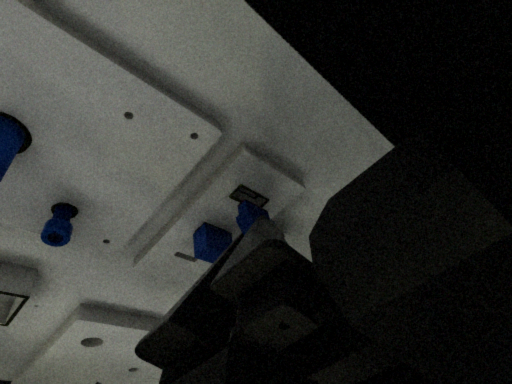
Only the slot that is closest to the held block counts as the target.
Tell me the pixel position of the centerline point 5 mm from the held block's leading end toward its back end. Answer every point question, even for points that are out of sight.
(254, 214)
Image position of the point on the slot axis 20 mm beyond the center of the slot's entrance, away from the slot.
(256, 223)
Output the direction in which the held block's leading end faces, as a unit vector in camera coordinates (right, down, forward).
[-0.18, -0.68, 0.71]
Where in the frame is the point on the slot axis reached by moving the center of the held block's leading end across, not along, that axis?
(251, 205)
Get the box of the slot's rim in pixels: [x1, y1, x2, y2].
[231, 186, 266, 209]
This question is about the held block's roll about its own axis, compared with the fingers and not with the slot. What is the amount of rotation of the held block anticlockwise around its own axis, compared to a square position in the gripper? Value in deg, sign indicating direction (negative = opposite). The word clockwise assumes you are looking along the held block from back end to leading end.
0
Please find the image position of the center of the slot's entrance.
(249, 198)
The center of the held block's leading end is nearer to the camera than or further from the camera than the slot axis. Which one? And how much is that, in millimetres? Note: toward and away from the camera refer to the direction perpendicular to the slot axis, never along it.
further, 2.6 mm
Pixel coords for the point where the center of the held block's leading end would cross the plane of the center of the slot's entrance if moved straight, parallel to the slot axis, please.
(250, 201)
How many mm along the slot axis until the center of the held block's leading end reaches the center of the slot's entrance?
6.1 mm
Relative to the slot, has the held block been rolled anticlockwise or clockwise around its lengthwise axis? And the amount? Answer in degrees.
clockwise, 1°
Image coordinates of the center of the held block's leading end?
(252, 208)
